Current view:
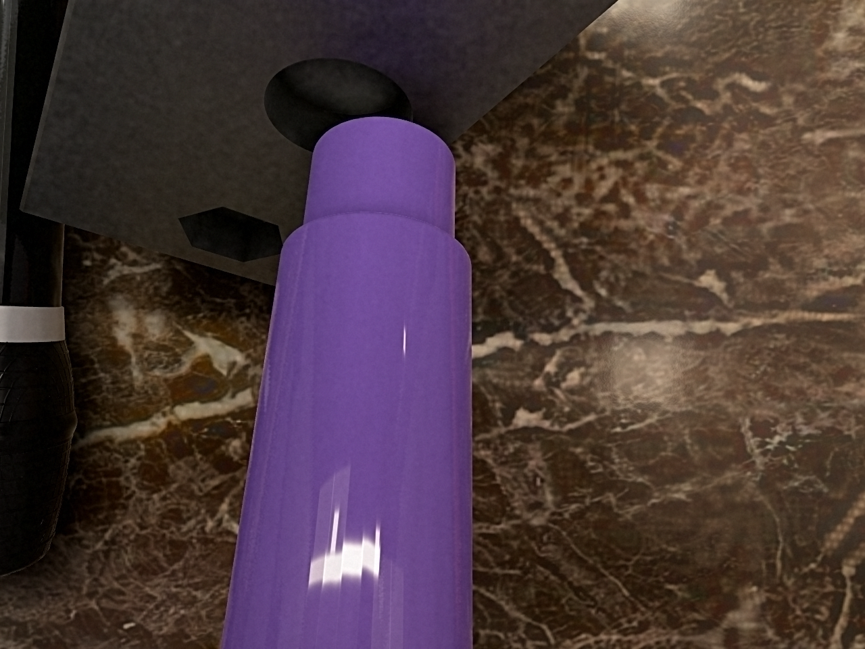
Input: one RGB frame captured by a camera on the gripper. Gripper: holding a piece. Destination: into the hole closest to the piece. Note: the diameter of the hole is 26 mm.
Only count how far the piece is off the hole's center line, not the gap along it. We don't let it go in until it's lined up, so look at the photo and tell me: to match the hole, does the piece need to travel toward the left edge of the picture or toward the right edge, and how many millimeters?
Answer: Toward the left edge, 8.7 mm
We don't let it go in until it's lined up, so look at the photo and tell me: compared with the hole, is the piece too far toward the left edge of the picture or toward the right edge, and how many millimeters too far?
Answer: Toward the right edge, 8.7 mm
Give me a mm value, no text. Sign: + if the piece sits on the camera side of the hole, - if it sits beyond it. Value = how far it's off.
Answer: -2.9
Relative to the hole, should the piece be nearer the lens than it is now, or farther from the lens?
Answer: Nearer
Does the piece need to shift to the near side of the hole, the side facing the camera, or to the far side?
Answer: near
